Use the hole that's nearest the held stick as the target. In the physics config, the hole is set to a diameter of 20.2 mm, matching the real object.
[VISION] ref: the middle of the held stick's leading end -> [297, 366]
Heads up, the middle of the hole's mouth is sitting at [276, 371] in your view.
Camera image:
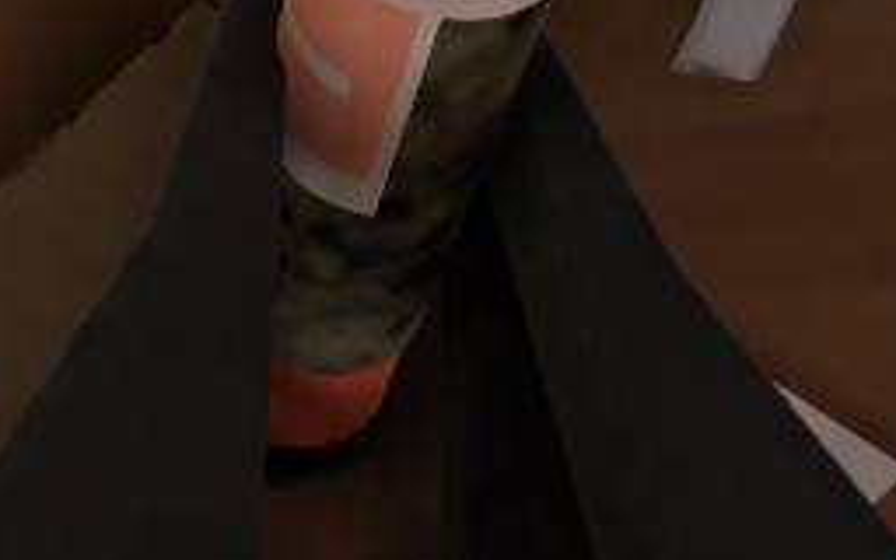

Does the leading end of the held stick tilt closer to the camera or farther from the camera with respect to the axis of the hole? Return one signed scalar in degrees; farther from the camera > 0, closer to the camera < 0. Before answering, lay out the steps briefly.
If it were straight, the held stick would be seen about 26° from end-on
It's seen about 30° from end-on
Its tail end leans 30 - 26 = 4° farther from the camera, so its leading end points closer to the camera
Answer: -4

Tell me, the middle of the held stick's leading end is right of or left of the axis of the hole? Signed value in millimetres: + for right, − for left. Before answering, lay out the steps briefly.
Leading end at [297, 366], hole at [276, 371]
Gap along the axis ≈ 3.1 mm
Pushed straight in, it lands at [292, 380]
Its miss has a component of 18.6 px right
Scale that way ≈ 10.57 px/mm
Offset = 18.6 / 10.57 = 1.8 mm
Answer: 1.8

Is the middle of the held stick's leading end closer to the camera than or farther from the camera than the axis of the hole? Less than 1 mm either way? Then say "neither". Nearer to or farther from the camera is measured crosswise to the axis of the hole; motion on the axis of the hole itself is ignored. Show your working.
Leading end at [297, 366], hole at [276, 371]
Gap along the axis ≈ 3.1 mm
Pushed straight in, it lands at [292, 380]
Its miss has a component of 2.7 px closer to the camera
Scale that way ≈ 9.98 px/mm
Offset = 2.7 / 9.98 = 0.3 mm
Answer: neither

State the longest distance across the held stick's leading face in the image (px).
181

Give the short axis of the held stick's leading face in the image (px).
163

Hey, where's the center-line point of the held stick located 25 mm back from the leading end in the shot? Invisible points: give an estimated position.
[345, 217]

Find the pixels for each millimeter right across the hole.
10.6
